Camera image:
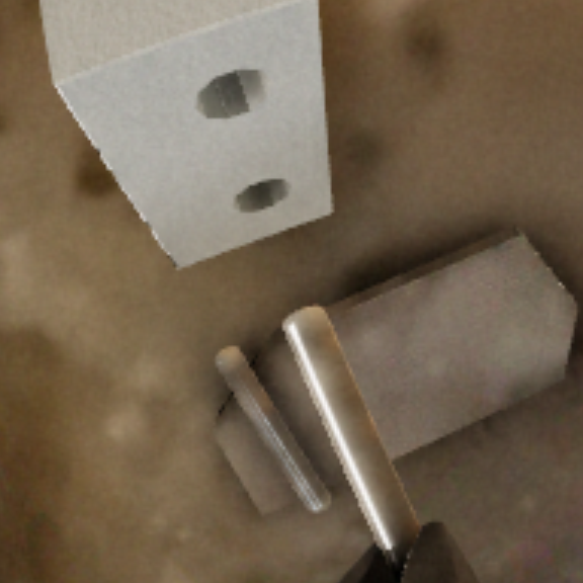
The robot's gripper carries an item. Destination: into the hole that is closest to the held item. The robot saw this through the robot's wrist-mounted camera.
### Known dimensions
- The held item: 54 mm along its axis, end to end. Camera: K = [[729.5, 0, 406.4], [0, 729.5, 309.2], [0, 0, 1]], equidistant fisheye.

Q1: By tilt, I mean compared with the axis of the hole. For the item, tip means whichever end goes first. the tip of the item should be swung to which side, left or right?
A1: right
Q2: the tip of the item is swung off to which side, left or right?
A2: left
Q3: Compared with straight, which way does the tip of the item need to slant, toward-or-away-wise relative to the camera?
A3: Away from the camera
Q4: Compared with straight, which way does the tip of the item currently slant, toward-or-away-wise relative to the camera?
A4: Toward the camera
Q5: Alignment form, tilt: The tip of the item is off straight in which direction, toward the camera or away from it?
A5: The tip is off straight by 7° toward the camera.
